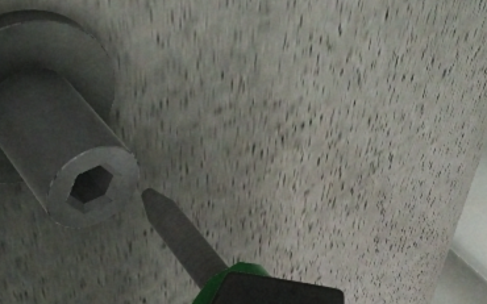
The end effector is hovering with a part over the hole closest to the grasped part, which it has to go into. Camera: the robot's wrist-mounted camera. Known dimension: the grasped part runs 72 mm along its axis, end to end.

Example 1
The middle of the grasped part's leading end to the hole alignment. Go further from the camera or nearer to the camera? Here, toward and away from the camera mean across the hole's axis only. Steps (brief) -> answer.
Leading end at x=147, y=192, hole at x=95, y=188
Gap along the axis ≈ 7.0 mm
Pushed straight in, it lands at x=131, y=174
Its miss has a component of 11.4 px further from the camera
Scale that way ≈ 3.07 px/mm
Offset = 11.4 / 3.07 = 3.7 mm
Final answer: nearer
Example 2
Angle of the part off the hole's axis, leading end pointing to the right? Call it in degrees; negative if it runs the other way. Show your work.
Leading end at x=147, y=192
20 mm back along its center line: x=194, y=252
If it were straight, that would be at x=196, y=250
The difference has a component of 3.3 px to the left
At about 5.01 px/mm, that's 3.3 / 5.01 = 0.7 mm
Its back end leans asin(0.7 / 20) = 2° that way, so its leading end points to the right
Final answer: 2
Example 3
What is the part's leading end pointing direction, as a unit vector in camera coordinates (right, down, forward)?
[-0.59, -0.59, 0.55]
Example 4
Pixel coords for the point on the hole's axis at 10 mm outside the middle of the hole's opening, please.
x=117, y=216
